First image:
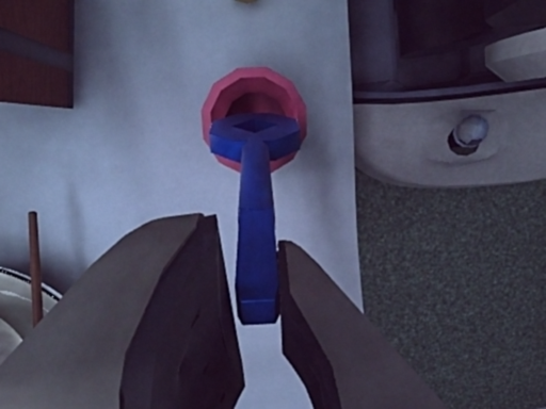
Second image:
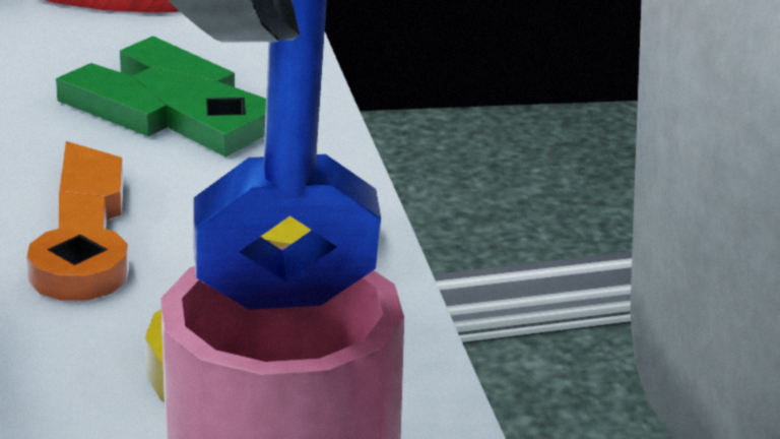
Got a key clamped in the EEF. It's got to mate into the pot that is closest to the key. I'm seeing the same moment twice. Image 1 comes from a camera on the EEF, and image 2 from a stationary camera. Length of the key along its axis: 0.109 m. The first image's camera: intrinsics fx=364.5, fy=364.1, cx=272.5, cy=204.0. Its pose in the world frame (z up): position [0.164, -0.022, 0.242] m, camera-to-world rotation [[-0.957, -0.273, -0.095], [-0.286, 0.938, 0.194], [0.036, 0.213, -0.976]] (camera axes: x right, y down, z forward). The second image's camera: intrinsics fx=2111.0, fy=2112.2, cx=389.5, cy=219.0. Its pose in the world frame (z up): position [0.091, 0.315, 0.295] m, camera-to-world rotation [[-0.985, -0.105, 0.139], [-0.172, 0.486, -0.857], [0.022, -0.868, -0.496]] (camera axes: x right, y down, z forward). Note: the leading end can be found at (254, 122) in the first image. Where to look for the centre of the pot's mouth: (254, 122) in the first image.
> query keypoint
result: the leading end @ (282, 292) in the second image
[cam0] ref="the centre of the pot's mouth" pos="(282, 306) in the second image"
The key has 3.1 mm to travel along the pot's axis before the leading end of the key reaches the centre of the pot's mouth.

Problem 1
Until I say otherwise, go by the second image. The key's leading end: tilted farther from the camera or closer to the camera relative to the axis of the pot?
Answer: farther
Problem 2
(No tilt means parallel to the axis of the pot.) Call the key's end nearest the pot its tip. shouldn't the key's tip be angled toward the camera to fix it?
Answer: yes
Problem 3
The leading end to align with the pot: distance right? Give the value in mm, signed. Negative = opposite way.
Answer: -0.1
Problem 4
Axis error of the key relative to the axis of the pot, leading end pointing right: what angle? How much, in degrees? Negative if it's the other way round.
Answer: -2
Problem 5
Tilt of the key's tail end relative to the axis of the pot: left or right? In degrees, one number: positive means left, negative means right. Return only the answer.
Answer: -2
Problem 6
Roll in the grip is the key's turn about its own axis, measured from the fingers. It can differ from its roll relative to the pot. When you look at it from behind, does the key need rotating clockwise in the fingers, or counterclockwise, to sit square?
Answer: counterclockwise
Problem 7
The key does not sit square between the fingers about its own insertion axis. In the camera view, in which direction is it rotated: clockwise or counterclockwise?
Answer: Clockwise
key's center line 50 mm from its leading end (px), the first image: (255, 170)
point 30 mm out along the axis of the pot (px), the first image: (253, 121)
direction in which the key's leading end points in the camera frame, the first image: [-0.05, -0.50, 0.86]
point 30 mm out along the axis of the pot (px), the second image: (281, 169)
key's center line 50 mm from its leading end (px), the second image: (292, 106)
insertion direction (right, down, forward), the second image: [-0.02, 0.87, 0.50]
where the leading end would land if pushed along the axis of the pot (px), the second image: (283, 306)
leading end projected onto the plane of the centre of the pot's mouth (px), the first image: (254, 122)
